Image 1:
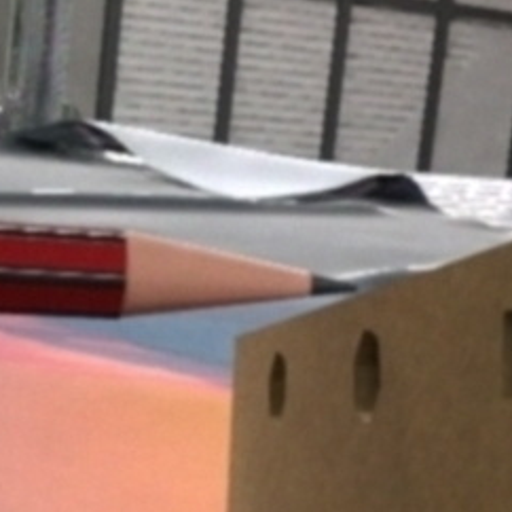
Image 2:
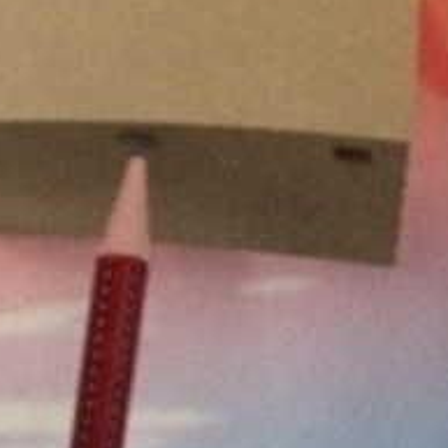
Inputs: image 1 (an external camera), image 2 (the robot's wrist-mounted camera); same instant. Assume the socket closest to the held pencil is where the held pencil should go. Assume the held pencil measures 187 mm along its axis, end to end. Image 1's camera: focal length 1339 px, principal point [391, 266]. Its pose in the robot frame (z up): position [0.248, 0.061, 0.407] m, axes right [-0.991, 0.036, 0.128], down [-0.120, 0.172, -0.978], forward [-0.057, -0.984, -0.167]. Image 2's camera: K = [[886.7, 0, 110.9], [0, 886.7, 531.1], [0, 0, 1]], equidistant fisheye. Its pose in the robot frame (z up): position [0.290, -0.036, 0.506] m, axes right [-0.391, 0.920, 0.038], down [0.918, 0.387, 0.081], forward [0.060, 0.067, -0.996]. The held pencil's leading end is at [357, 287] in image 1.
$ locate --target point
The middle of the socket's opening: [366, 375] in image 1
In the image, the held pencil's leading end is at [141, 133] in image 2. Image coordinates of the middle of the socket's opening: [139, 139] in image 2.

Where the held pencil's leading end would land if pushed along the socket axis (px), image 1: [377, 289]
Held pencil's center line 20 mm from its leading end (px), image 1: [107, 273]
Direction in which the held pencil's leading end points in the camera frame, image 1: [0.95, 0.06, 0.31]
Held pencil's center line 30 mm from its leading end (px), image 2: [112, 338]
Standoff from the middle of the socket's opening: 1.7 mm

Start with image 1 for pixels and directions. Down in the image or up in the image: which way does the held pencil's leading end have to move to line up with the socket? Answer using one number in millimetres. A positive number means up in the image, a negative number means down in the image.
-7.1

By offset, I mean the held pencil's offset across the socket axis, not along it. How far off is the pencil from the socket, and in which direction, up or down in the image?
7.1 mm up
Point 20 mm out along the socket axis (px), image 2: [120, 266]
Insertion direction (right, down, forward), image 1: [0.95, 0.07, 0.31]

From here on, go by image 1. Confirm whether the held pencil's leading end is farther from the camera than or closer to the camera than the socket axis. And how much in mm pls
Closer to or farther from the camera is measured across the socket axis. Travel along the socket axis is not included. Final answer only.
Closer, 1.7 mm

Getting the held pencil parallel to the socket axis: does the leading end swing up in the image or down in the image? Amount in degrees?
Down, 1°

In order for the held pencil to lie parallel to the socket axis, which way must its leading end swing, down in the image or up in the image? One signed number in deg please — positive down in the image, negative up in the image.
1
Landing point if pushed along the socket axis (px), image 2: [143, 122]
